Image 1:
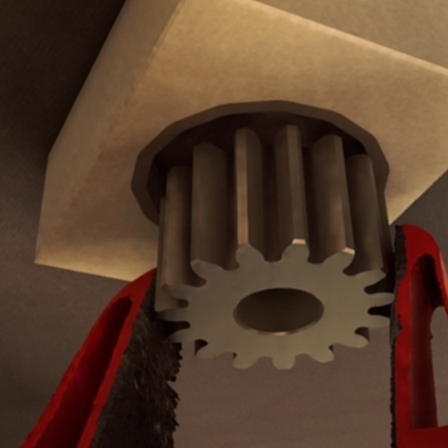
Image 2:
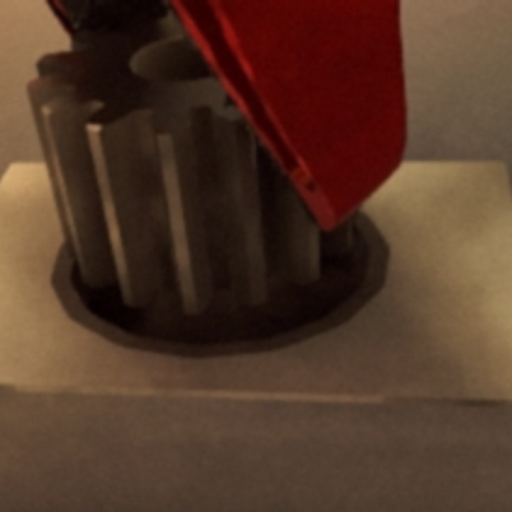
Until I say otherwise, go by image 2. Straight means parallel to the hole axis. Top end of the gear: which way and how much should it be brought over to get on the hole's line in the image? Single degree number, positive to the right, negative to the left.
3°
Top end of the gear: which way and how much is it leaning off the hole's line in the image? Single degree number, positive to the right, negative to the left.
-3°
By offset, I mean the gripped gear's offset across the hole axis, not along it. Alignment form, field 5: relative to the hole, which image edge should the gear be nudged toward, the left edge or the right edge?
Right edge
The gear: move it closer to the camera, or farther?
Closer
